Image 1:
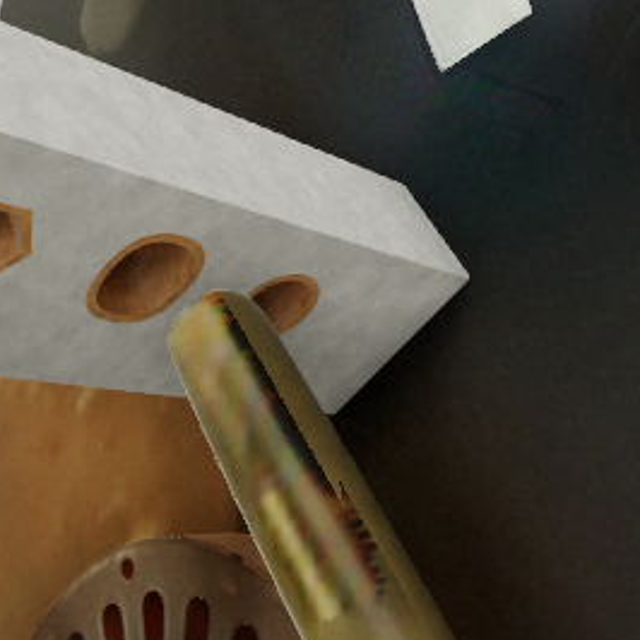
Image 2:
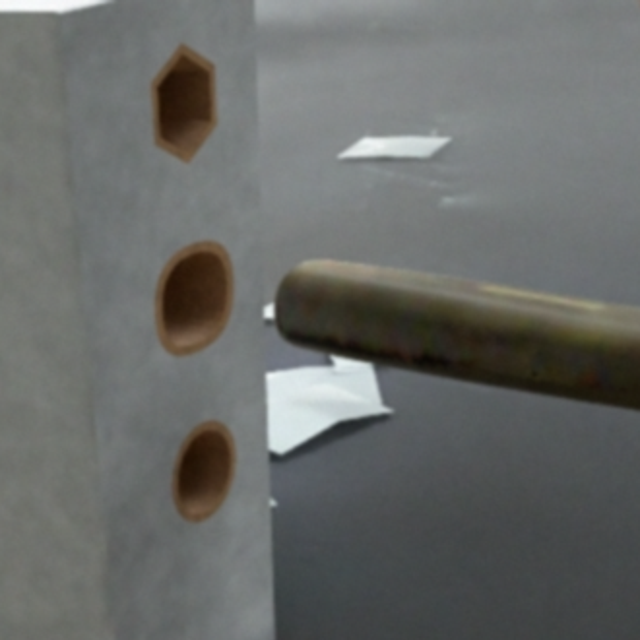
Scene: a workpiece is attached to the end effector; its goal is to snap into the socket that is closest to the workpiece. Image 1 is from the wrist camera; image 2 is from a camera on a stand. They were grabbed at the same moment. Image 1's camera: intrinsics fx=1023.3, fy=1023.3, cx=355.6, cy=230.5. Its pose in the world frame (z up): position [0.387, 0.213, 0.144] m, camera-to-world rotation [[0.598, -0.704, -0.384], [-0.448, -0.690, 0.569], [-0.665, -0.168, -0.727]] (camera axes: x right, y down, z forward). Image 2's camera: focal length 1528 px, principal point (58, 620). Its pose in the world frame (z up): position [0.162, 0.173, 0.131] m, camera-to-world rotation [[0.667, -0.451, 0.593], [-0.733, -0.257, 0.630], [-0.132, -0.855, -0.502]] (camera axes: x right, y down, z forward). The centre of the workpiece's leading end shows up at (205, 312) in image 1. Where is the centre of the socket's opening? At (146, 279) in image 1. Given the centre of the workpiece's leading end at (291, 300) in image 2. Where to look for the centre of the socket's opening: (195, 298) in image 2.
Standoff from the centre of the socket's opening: 11.2 mm
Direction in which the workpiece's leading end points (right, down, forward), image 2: [-0.74, -0.27, 0.62]
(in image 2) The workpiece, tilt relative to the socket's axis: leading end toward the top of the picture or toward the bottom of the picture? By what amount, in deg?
1° up
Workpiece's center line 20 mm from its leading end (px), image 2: (427, 323)
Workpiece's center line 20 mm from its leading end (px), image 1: (273, 441)
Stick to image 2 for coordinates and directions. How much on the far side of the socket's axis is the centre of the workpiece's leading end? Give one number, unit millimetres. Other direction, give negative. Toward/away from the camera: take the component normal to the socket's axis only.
5.7
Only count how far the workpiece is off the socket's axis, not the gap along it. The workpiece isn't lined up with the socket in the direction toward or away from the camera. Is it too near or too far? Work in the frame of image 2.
Too far
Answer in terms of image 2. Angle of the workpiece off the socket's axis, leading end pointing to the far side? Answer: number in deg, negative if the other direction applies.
-1
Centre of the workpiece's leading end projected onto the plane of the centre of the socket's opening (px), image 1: (174, 249)
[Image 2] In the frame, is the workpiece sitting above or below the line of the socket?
Above
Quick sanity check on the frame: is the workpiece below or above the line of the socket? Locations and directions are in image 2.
Above
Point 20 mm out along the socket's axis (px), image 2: (321, 318)
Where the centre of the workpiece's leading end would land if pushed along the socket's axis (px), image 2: (222, 290)
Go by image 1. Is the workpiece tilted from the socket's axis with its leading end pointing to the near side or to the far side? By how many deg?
1° to the near side
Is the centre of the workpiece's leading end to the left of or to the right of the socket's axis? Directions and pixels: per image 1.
Right
